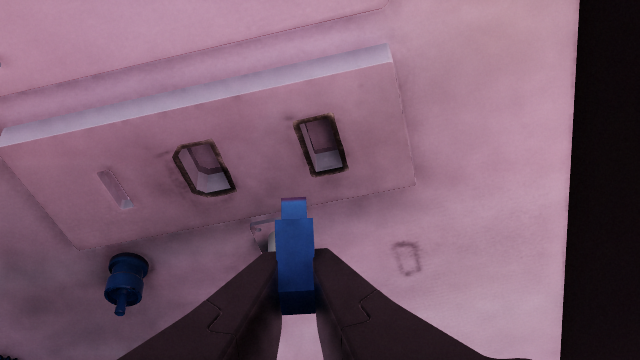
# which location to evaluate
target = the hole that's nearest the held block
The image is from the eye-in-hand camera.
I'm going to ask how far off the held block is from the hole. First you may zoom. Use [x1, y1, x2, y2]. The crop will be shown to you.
[140, 80, 420, 360]
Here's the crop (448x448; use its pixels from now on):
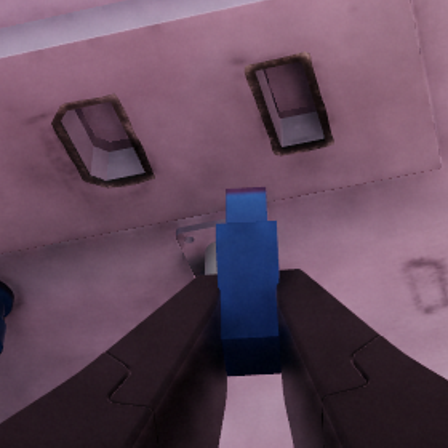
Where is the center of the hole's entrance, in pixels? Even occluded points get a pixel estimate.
(291,107)
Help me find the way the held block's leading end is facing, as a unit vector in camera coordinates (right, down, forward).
[-0.04, -0.70, 0.72]
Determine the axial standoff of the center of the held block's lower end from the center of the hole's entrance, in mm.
27.1 mm
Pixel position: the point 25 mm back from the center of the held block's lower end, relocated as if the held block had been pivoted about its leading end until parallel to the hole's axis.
(252,351)
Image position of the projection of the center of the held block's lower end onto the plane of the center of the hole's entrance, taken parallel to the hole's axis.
(246,115)
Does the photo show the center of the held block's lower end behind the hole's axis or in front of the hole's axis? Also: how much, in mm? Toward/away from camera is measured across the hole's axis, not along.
Behind, 1.4 mm
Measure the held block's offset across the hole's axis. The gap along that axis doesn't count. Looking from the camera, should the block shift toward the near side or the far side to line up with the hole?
Near side
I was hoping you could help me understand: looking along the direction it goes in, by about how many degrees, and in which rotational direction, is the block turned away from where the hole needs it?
12° clockwise
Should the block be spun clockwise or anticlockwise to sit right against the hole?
anticlockwise
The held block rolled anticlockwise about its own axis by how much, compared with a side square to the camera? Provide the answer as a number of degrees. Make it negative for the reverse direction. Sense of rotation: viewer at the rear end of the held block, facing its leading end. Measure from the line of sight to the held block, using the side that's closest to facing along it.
2
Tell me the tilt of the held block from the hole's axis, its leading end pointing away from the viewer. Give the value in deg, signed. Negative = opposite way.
1
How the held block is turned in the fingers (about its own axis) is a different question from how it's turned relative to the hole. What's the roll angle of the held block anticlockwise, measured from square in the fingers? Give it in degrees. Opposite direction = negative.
0
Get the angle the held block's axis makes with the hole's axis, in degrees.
1°
